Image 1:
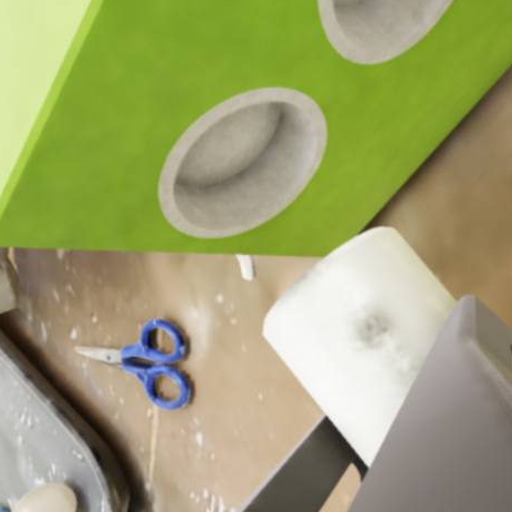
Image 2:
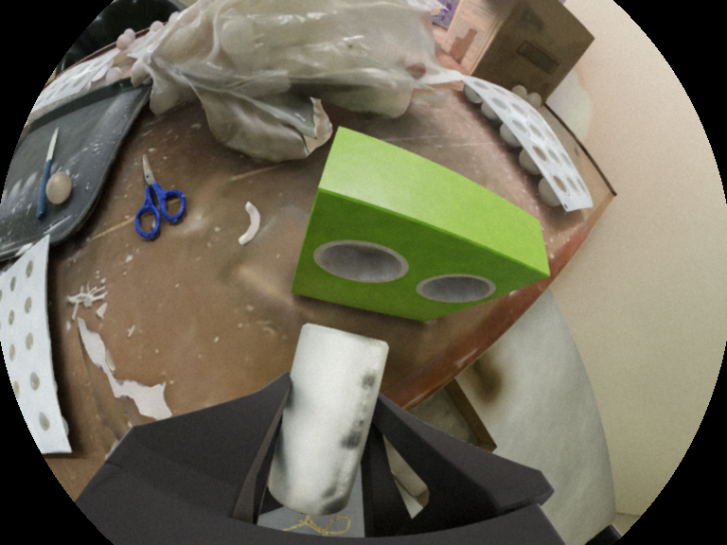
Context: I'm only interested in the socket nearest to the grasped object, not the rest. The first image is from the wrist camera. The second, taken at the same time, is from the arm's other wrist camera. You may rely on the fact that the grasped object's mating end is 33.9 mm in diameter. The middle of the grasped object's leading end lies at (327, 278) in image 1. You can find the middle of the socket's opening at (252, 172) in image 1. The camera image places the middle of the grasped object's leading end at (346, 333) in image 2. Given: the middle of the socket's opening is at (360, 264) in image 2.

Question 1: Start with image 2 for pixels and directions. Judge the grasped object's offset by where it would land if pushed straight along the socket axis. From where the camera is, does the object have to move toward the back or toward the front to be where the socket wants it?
back
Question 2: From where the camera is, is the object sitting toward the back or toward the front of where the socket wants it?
front
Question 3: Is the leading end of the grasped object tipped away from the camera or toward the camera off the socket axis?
toward
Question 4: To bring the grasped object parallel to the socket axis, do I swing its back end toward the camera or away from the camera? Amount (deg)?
7 degrees toward
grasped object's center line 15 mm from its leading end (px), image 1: (373, 334)
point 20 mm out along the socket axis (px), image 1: (305, 237)
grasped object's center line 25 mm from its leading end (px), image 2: (331, 395)
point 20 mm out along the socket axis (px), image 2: (353, 310)
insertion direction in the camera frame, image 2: [0.13, -0.91, 0.39]
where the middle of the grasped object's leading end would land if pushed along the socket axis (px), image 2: (357, 263)
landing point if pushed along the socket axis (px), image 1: (246, 178)
